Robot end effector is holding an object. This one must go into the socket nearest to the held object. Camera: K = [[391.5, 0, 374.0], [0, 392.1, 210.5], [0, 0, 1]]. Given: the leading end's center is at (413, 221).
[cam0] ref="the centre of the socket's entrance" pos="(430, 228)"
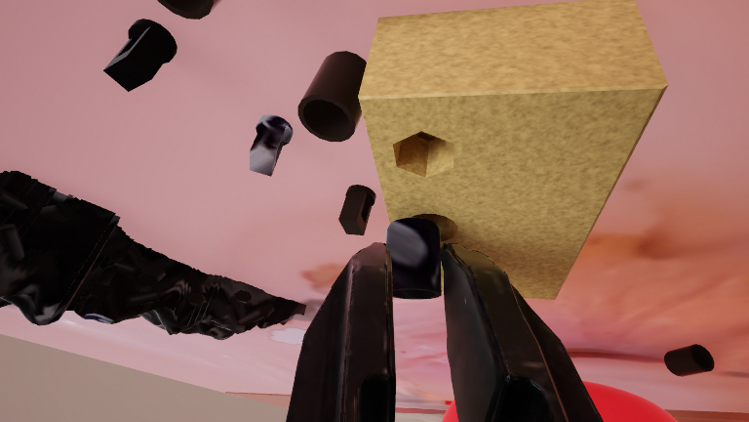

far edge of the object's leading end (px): (412, 229)
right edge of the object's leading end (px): (437, 221)
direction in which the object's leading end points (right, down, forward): [0.04, -0.92, 0.38]
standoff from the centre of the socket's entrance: 1.3 mm
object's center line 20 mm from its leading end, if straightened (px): (405, 289)
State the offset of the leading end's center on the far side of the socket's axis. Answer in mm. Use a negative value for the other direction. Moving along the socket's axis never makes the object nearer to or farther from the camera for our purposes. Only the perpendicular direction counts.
-4.8
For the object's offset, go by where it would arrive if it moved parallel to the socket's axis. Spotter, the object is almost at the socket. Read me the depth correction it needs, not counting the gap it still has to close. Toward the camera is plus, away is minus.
-4.8 mm
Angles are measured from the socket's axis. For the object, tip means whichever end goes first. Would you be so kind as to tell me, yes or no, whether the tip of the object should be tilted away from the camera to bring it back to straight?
Yes
